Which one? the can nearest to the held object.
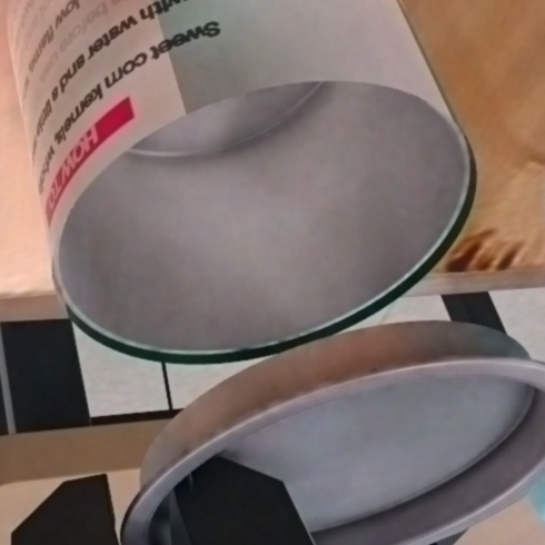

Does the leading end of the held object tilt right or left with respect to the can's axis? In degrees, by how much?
0.5 deg left

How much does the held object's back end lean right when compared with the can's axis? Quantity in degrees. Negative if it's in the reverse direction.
0.5

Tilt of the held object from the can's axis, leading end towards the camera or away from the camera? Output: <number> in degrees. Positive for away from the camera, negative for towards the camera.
0.5

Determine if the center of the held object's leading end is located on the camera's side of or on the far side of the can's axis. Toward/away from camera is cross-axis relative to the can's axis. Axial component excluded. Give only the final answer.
Far side

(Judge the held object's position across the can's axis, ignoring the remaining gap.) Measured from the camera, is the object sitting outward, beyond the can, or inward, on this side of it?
Outward

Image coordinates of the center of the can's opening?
(264, 237)

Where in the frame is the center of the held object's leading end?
(334, 439)

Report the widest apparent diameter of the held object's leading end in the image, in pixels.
411

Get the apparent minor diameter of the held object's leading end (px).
173

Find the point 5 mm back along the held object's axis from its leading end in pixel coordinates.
(345, 471)

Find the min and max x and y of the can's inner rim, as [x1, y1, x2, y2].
[58, 77, 463, 351]

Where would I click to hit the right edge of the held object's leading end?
(535, 375)

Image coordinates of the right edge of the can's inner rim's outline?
(465, 169)

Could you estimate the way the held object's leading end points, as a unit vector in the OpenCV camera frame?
[-0.23, -0.84, 0.49]

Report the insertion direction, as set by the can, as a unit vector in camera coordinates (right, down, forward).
[-0.22, -0.85, 0.48]

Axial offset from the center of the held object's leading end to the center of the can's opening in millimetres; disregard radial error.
33.3 mm

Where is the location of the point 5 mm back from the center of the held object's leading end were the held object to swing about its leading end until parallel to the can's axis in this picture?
(345, 471)

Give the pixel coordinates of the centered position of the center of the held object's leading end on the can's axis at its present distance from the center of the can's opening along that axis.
(325, 427)

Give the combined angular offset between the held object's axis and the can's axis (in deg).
0.8
